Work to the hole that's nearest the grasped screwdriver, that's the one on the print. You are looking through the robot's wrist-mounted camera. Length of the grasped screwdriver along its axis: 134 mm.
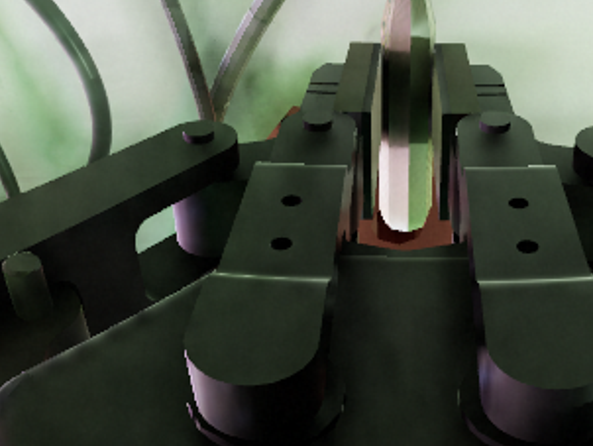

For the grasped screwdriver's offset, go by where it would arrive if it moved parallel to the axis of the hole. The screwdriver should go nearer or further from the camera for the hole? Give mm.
Further, 6.9 mm.

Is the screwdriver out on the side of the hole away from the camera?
No

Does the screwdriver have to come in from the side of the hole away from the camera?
No

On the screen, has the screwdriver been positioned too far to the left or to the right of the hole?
It has been positioned too far to the right.

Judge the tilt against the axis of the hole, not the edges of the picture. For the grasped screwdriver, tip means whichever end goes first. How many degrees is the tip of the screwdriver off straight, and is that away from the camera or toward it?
8°, toward the camera

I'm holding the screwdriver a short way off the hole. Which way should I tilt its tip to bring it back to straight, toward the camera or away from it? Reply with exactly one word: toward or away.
away
